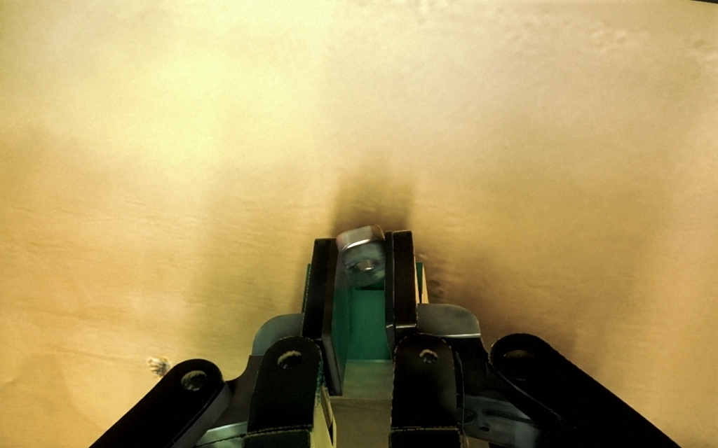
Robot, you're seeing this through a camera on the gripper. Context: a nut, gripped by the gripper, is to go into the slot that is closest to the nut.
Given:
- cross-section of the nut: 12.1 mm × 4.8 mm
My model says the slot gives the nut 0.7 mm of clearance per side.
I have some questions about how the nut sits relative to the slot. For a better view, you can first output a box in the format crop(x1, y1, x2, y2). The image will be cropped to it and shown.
crop(300, 180, 430, 310)
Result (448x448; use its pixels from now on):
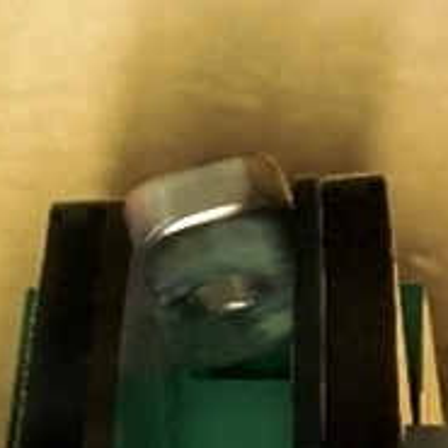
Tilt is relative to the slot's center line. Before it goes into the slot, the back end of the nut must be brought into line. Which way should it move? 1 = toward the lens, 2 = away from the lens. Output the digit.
2
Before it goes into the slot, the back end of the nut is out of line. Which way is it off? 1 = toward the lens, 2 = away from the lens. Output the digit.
1
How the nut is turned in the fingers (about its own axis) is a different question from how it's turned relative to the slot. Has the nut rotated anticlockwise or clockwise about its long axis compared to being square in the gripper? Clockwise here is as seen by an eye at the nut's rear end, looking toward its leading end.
anticlockwise
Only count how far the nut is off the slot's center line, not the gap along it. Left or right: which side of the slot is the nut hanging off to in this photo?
left
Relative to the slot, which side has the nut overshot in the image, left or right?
Left
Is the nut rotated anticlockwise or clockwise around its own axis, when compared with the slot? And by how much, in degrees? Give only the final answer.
anticlockwise, 18 degrees
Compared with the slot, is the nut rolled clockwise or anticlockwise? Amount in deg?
anticlockwise, 18 degrees
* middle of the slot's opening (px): (270, 347)
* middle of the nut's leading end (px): (239, 335)
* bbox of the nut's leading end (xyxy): [171, 293, 308, 379]
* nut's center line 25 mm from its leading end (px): (203, 193)
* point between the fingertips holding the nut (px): (231, 291)
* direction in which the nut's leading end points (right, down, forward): [0.12, 0.48, 0.87]
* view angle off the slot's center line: 30 degrees
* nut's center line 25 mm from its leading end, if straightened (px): (194, 164)
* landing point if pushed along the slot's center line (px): (245, 356)
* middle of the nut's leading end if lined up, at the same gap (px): (265, 326)
